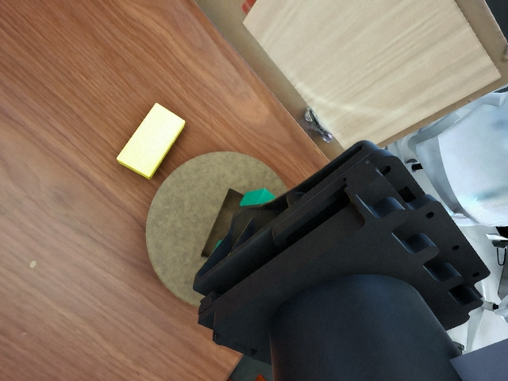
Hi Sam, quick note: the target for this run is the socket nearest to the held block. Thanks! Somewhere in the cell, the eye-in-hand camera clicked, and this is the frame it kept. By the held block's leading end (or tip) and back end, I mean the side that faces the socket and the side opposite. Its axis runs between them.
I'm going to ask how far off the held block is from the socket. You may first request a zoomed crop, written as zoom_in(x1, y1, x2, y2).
zoom_in(140, 160, 300, 320)
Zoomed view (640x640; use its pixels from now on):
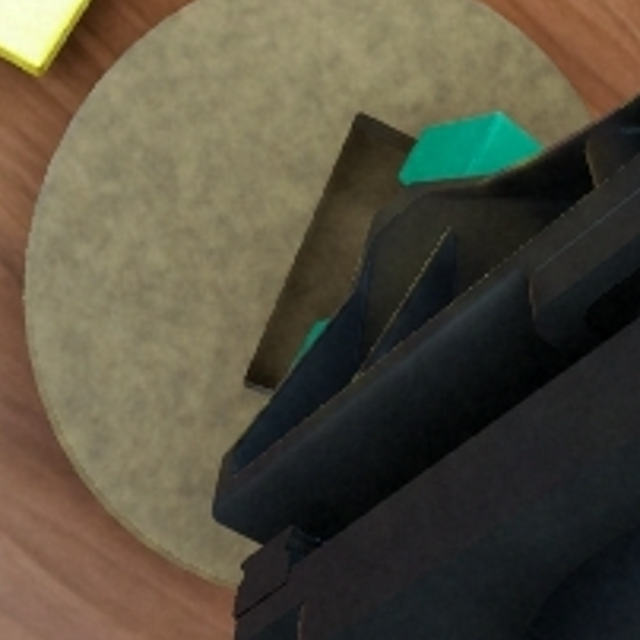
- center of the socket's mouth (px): [366, 270]
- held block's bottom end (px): [409, 283]
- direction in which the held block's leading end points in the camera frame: [-0.52, 0.10, 0.85]
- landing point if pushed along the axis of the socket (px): [392, 280]
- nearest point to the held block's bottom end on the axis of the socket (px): [382, 272]

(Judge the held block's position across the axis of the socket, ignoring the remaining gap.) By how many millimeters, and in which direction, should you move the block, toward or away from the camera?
6.3 mm toward the camera

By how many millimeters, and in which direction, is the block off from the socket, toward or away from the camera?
6.3 mm away from the camera

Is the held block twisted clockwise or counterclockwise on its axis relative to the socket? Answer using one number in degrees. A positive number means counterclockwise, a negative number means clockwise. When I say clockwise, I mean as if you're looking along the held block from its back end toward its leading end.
-9

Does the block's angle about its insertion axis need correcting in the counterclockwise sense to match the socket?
Yes.

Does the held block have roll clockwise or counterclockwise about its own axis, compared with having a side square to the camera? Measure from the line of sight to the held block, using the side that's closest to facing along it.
clockwise

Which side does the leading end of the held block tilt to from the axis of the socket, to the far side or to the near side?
near side

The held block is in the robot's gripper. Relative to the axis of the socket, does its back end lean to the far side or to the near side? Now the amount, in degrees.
8 deg to the far side
